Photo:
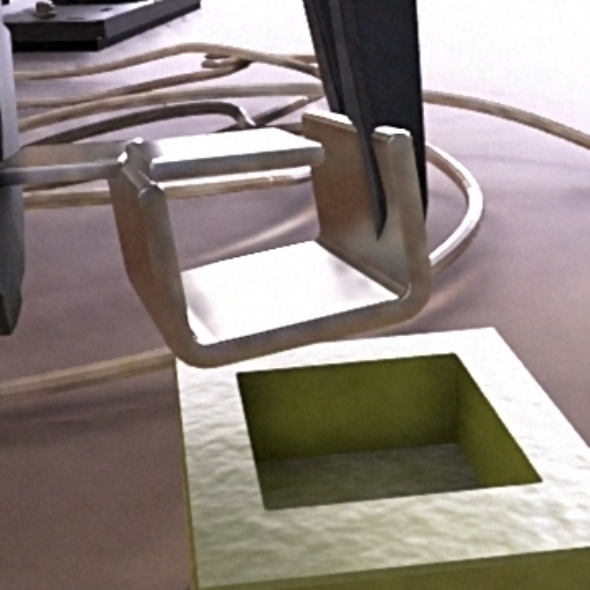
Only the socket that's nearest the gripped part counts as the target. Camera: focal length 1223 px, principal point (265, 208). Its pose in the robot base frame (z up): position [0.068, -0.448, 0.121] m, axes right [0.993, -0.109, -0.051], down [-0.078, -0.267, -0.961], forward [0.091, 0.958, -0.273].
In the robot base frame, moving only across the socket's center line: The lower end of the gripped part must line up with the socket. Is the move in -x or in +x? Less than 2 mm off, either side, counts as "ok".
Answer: +x

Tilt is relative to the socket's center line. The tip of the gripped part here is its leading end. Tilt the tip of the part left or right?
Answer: Left

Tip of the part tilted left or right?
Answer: Right

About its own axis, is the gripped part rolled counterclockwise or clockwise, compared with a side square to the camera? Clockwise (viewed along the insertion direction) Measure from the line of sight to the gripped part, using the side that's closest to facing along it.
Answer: Counterclockwise

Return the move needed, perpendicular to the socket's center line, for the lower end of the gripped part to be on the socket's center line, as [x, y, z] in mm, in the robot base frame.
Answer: [10.1, -2.0, 0.0]

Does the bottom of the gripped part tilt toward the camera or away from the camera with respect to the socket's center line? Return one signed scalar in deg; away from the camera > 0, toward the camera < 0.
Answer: -5

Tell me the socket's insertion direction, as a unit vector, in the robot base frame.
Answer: [0.00, 0.00, -1.00]

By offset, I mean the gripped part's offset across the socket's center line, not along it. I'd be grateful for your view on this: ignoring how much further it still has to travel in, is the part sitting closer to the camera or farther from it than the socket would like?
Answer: farther

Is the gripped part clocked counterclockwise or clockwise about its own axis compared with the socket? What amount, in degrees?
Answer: 8° counterclockwise

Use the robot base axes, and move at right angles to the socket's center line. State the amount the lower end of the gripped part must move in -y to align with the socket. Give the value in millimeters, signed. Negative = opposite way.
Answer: 2.0

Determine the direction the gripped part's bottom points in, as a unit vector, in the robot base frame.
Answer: [0.11, -0.10, -0.99]

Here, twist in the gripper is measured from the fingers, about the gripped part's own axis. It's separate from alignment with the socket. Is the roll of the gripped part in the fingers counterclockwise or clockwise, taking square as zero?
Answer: Counterclockwise

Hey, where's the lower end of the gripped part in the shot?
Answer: (270, 308)

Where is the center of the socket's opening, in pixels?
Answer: (372, 421)

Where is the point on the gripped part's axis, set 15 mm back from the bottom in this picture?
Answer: (245, 170)

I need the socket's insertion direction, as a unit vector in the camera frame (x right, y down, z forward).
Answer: [0.05, 0.96, 0.27]

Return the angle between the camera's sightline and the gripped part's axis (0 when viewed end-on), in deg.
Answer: 75

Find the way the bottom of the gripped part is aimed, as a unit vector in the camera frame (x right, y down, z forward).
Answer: [0.18, 0.97, 0.18]

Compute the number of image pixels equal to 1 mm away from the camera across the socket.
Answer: 4.1

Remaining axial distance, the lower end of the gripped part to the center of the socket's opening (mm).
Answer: 13.1 mm

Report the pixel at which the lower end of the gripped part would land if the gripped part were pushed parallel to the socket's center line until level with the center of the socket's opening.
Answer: (276, 422)

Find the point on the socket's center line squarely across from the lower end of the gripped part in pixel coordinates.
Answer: (369, 307)

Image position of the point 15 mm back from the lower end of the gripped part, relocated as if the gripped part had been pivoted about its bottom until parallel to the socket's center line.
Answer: (263, 170)
